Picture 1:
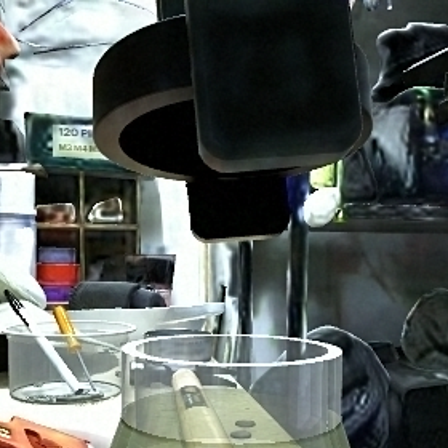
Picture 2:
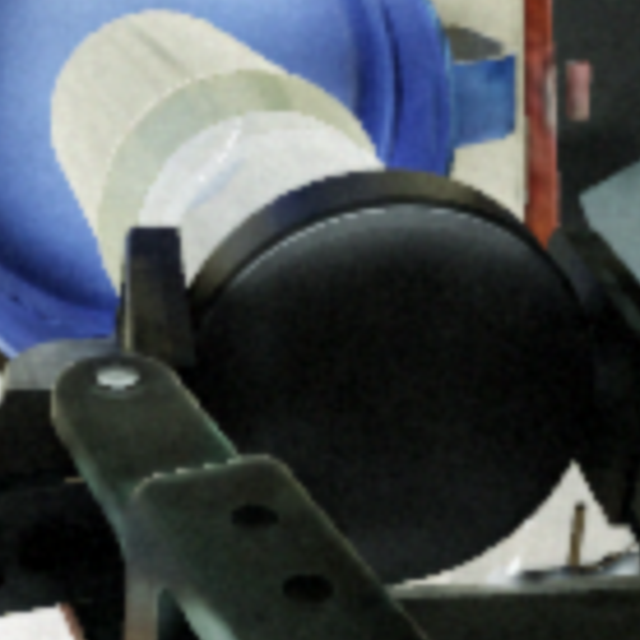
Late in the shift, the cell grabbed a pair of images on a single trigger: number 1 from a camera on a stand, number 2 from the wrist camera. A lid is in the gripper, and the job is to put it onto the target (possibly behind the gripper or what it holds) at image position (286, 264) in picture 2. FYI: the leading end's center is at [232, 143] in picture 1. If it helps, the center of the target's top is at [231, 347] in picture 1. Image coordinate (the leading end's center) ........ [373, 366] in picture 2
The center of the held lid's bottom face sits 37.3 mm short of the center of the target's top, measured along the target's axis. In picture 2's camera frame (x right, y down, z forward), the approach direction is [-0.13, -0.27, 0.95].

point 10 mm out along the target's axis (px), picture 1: [232, 293]
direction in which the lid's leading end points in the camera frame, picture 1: [0.03, 0.99, -0.12]
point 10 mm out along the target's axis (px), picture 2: [306, 287]
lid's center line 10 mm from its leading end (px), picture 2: [388, 403]
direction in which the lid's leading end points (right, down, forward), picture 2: [0.04, -0.31, 0.95]
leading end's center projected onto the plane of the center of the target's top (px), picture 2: [286, 266]
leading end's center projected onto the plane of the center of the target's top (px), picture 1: [229, 347]
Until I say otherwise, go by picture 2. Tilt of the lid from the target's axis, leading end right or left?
right
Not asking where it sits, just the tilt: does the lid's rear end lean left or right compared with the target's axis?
left
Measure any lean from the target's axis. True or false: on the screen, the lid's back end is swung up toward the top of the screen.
False
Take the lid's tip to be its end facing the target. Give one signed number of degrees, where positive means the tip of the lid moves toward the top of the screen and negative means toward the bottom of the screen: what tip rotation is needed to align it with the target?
-2
